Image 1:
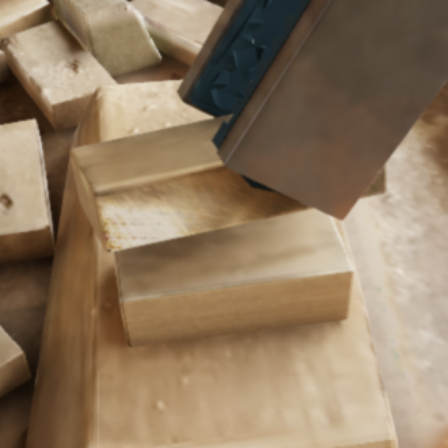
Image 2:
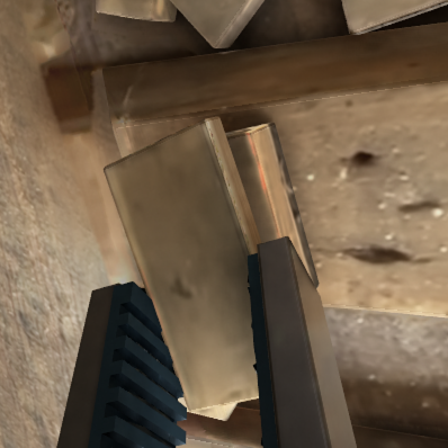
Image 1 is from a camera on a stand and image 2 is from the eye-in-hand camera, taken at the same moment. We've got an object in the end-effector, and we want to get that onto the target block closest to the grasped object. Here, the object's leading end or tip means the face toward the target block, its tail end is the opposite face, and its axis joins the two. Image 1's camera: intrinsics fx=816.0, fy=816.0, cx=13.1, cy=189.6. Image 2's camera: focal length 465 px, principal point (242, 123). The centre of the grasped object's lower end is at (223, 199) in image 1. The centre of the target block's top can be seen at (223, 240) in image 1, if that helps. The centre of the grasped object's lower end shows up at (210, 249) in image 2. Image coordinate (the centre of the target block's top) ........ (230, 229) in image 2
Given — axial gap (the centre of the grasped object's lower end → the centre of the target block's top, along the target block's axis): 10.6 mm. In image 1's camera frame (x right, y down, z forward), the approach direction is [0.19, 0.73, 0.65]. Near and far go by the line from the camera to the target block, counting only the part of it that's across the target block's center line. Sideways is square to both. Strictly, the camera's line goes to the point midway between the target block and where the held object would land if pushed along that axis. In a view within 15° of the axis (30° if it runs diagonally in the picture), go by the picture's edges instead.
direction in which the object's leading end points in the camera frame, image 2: [0.17, -0.07, 0.98]
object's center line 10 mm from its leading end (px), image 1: (217, 152)
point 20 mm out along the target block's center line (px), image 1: (220, 164)
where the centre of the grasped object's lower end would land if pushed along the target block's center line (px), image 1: (224, 238)
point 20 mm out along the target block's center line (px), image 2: (185, 266)

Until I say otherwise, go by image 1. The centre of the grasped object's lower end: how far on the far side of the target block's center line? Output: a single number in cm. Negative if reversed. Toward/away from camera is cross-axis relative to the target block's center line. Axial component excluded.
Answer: +0.05
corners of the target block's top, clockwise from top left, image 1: (105, 214), (318, 182), (359, 270), (118, 303)

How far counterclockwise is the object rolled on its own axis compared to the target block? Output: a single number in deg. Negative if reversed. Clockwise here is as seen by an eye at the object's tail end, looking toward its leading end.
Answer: +4
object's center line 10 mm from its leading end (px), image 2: (198, 266)

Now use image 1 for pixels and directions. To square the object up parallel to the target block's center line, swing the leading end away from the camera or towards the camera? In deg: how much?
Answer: away, 16 degrees

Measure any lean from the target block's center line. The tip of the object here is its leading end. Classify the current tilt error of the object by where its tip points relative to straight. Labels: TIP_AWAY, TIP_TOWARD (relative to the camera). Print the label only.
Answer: TIP_TOWARD

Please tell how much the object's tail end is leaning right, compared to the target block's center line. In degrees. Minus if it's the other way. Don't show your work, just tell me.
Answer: -5

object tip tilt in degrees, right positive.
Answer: 5
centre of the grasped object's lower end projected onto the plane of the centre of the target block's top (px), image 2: (232, 230)
